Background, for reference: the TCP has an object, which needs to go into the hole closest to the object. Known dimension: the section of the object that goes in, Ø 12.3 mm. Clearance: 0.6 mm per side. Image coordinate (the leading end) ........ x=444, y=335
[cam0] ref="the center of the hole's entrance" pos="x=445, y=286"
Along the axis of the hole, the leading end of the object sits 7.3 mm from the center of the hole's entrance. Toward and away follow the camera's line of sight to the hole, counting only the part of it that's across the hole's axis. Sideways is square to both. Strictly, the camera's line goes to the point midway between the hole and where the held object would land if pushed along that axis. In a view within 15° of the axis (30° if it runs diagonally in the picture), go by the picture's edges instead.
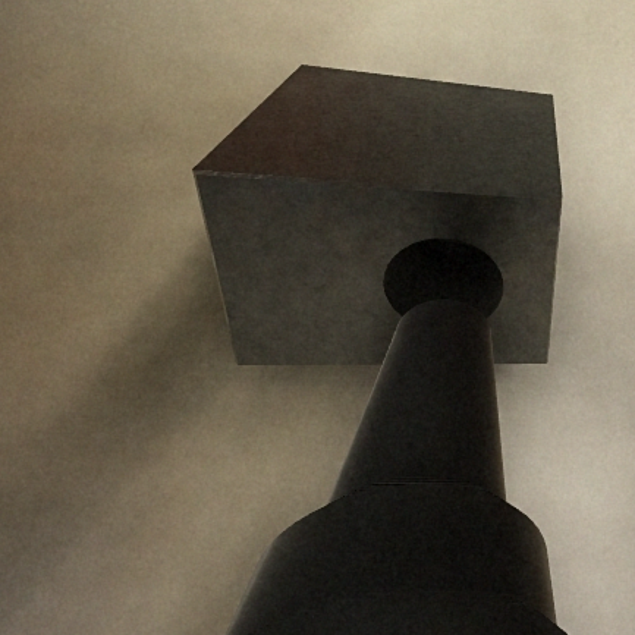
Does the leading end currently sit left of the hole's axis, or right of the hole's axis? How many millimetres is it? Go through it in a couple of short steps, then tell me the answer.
Leading end at x=444, y=335, hole at x=445, y=286
Gap along the axis ≈ 7.3 mm
Pushed straight in, it lands at x=451, y=297
Its miss has a component of 8.0 px right
Scale that way ≈ 8.81 px/mm
Offset = 8.0 / 8.81 = 0.9 mm
=> 0.9 mm right
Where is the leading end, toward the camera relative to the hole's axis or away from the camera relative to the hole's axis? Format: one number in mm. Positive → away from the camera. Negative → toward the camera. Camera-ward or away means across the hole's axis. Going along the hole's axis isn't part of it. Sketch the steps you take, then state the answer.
Leading end at x=444, y=335, hole at x=445, y=286
Gap along the axis ≈ 7.3 mm
Pushed straight in, it lands at x=451, y=297
Its miss has a component of 10.3 px away from the camera
Scale that way ≈ 6.72 px/mm
Offset = 10.3 / 6.72 = 1.5 mm
=> 1.5
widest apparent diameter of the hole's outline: 121 px
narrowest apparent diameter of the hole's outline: 92 px
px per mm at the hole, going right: 8.9
